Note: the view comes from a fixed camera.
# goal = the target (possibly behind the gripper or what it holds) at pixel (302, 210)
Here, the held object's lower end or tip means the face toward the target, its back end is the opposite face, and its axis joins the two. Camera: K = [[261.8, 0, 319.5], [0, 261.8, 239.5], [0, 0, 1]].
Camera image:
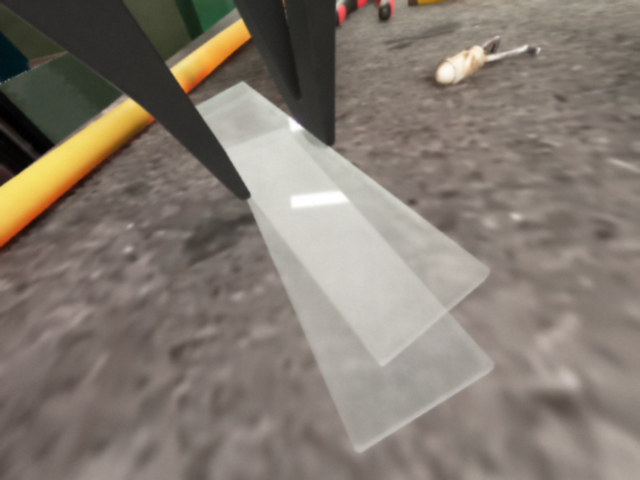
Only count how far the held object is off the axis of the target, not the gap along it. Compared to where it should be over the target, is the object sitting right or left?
left

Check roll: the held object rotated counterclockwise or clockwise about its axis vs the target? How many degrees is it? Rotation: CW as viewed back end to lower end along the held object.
Counterclockwise, 8.7°

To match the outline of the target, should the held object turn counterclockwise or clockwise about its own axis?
Clockwise

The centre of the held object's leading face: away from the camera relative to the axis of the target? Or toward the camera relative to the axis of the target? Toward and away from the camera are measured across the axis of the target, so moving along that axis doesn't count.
Away

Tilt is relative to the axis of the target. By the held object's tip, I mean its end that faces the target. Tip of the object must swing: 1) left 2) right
1

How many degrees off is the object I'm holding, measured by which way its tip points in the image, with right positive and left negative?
4.2°

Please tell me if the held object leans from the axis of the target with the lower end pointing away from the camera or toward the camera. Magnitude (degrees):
Away, 7.5°

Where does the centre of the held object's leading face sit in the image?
[287, 173]

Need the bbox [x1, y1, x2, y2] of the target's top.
[224, 126, 500, 457]

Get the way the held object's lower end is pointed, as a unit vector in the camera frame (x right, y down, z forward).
[0.19, 0.53, 0.83]

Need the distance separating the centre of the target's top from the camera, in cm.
8.3 cm

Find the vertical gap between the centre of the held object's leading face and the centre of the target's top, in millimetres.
8 mm

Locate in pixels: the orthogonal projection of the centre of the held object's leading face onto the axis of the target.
[297, 190]

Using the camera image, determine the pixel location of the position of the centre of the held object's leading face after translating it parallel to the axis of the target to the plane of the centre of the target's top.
[292, 192]

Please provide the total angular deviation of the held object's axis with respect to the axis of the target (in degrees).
8.6°
